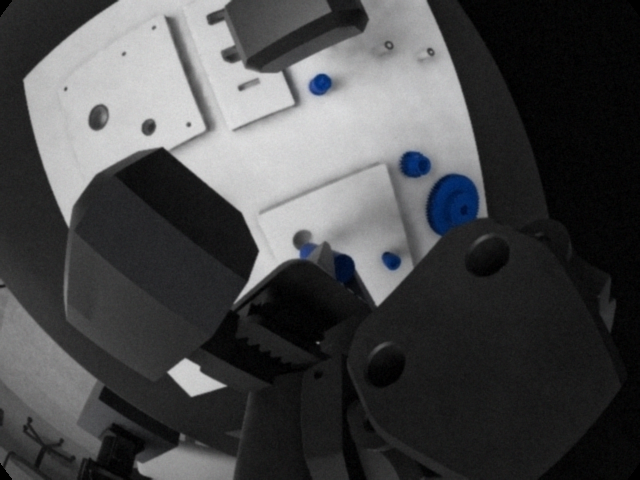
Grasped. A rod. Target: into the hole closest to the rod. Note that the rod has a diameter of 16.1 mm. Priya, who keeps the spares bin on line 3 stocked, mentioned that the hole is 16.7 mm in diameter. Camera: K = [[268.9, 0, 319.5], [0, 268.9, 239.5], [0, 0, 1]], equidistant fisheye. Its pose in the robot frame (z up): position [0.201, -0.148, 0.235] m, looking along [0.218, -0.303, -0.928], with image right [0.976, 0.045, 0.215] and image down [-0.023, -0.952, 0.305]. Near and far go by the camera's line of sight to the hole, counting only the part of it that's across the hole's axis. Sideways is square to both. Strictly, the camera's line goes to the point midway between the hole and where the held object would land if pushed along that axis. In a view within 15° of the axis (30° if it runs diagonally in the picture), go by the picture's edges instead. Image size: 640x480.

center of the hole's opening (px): (303, 240)
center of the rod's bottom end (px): (310, 254)
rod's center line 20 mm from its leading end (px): (321, 259)
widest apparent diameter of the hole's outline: 22 px
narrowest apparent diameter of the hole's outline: 21 px
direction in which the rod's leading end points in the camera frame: [-0.38, -0.12, 0.92]
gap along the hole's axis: 18.4 mm
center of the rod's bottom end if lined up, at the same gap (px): (308, 248)
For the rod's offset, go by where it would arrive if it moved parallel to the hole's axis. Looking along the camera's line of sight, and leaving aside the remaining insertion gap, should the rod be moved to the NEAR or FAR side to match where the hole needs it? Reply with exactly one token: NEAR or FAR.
NEAR
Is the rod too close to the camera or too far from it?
Too far
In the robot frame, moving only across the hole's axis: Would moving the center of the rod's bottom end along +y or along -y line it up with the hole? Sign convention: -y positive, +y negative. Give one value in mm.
-4.0
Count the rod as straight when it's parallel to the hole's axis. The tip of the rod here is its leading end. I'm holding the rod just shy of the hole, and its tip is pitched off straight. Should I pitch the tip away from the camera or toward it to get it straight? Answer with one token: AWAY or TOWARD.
TOWARD
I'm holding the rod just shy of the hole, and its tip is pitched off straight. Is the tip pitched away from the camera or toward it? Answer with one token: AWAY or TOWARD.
AWAY
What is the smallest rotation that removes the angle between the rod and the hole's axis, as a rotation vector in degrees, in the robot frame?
[11, -10, 0]
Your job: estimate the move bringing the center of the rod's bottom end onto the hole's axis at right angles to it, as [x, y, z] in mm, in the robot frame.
[-1.6, 4.0, 0.0]
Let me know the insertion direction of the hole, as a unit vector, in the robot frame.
[0.00, 0.00, -1.00]
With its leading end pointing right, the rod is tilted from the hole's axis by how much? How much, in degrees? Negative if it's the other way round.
-13
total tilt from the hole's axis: 14°
